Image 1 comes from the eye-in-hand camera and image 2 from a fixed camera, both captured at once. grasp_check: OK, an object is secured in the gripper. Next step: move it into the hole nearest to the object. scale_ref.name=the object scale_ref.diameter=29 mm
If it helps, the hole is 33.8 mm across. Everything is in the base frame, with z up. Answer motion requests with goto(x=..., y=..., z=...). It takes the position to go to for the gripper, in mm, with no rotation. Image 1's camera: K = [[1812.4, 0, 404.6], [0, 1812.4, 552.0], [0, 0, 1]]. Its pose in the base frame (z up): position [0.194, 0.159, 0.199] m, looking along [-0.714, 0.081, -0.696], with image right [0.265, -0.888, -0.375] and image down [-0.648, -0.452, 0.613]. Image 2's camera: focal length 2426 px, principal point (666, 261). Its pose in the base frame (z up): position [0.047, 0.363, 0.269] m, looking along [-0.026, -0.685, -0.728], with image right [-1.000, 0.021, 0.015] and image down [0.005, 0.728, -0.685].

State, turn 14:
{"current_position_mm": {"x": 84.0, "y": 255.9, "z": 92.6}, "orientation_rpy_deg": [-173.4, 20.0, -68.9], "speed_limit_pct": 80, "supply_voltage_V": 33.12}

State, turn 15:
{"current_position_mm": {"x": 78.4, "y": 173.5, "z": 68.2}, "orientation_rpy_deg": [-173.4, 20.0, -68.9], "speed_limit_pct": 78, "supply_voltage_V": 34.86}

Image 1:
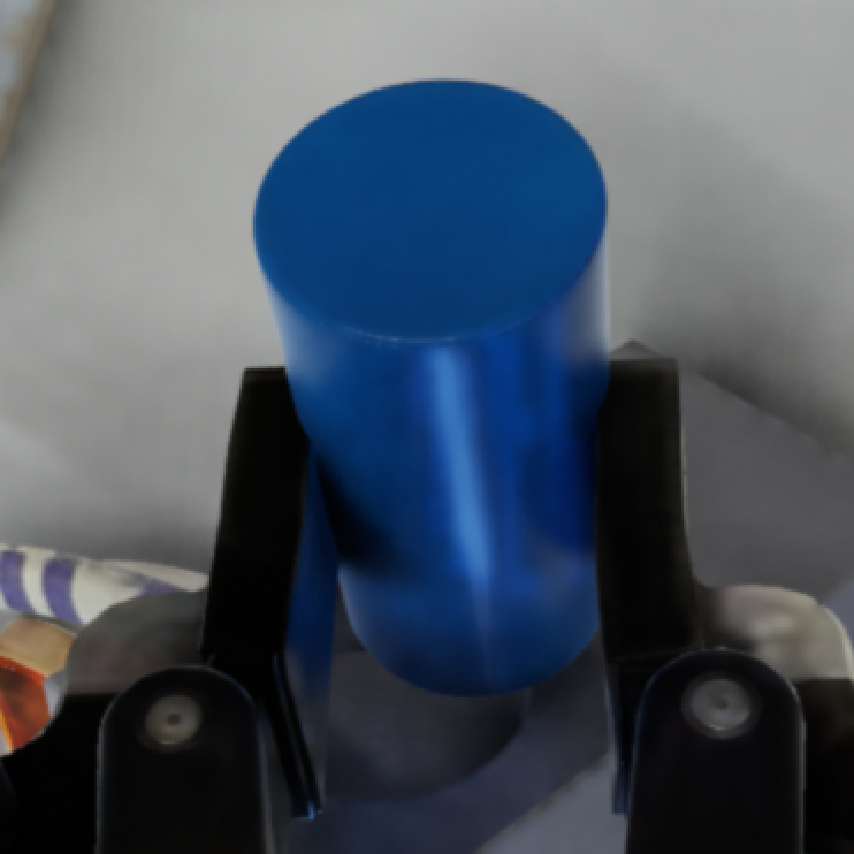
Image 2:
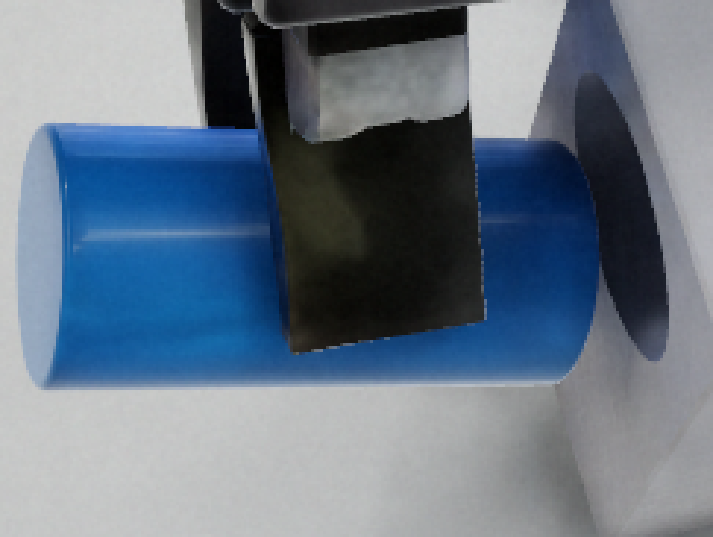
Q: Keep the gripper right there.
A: goto(x=78.4, y=173.5, z=68.2)
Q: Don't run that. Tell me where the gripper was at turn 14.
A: {"x": 84.0, "y": 255.9, "z": 92.6}
